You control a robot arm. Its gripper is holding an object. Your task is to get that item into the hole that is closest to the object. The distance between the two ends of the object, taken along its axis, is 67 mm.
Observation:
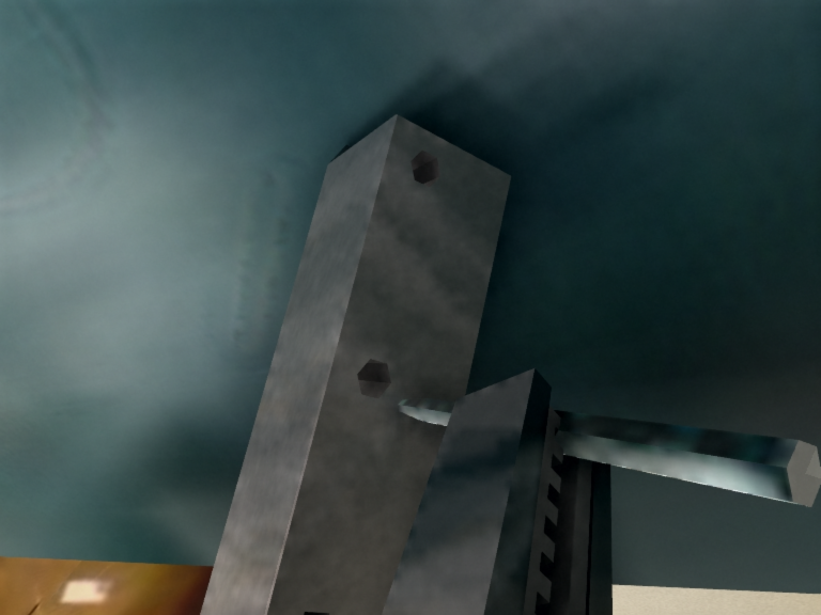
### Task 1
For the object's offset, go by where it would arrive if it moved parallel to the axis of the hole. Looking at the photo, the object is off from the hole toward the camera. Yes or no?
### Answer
No
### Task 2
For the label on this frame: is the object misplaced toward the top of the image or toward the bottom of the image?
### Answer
Bottom
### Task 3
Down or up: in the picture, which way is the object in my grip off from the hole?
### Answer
down
